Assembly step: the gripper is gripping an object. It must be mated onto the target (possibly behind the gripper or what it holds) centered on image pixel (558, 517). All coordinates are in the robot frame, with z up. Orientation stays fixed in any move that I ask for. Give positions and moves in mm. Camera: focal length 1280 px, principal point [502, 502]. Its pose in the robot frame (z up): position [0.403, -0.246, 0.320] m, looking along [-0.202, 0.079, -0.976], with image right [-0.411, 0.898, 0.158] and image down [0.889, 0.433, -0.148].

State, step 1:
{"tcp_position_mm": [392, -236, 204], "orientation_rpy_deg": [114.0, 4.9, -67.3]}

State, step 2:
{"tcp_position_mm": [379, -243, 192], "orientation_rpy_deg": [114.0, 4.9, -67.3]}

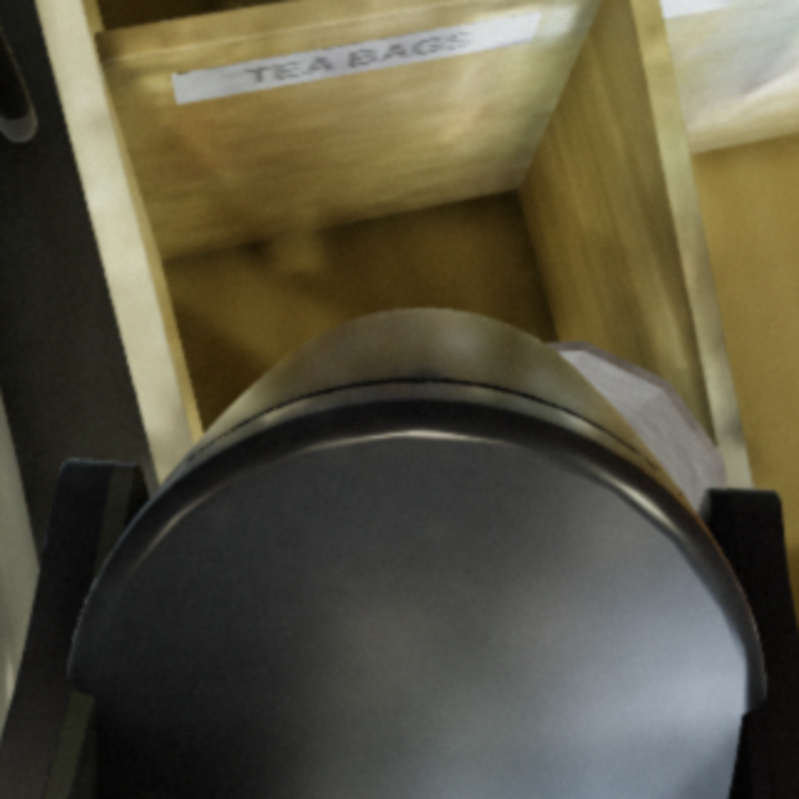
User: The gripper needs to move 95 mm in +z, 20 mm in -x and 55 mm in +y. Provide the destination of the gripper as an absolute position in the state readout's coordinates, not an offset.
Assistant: [359, -188, 287]
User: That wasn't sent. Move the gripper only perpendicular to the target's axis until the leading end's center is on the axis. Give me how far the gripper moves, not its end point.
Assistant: [-9, 17, 0]
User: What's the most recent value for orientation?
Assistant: [114.0, 4.9, -67.3]
